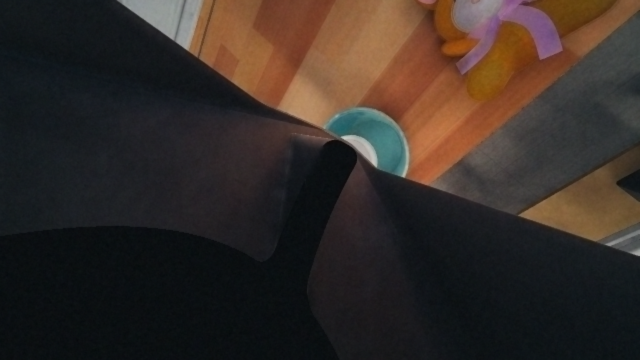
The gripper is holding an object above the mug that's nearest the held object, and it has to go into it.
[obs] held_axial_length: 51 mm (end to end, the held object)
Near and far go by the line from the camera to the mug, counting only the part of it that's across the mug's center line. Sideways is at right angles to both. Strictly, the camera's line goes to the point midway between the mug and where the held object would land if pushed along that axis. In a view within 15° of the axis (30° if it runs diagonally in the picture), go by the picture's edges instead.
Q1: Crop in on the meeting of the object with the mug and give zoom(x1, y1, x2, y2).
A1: zoom(290, 100, 470, 280)
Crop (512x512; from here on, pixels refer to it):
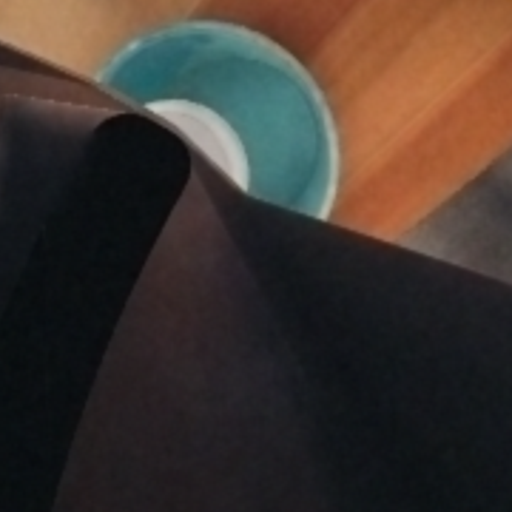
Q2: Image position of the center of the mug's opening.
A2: (190, 165)
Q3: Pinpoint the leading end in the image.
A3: (174, 175)
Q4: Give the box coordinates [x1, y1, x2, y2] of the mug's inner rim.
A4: [77, 30, 328, 287]
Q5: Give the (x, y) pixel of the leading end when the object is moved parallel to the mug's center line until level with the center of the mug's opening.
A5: (191, 166)
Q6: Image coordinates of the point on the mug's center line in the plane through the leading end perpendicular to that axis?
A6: (173, 174)
